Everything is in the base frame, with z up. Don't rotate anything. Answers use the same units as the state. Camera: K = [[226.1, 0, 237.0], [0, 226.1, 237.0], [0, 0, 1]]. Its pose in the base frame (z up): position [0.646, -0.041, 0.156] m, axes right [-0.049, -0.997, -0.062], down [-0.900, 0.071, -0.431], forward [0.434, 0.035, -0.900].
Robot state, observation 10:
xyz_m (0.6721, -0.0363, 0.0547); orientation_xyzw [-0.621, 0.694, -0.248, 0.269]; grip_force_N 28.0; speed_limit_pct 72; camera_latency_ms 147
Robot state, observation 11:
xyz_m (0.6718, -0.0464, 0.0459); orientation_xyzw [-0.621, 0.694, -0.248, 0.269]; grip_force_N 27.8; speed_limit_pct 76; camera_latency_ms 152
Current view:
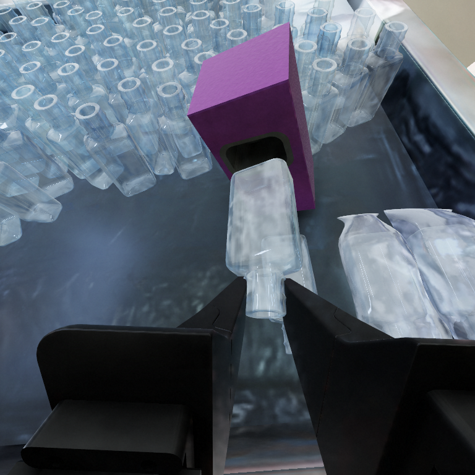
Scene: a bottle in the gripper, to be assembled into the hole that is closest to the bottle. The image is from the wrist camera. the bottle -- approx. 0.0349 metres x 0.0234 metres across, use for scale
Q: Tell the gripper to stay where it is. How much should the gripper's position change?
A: (0.0000, 0.0000, 0.0000)

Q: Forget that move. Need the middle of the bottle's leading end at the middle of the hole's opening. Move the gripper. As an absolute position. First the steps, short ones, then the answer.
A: Now at (0.6718, -0.0464, 0.0459)
Move by (0.0139, 0.0019, 0.0025)
x: 0.6718 + 0.0139 = 0.6857
y: -0.0464 + 0.0019 = -0.0445
z: 0.0459 + 0.0025 = 0.0484
Answer: (0.6857, -0.0445, 0.0484)

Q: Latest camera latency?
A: 152 ms

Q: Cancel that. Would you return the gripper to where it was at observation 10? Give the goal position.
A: (0.6721, -0.0363, 0.0547)
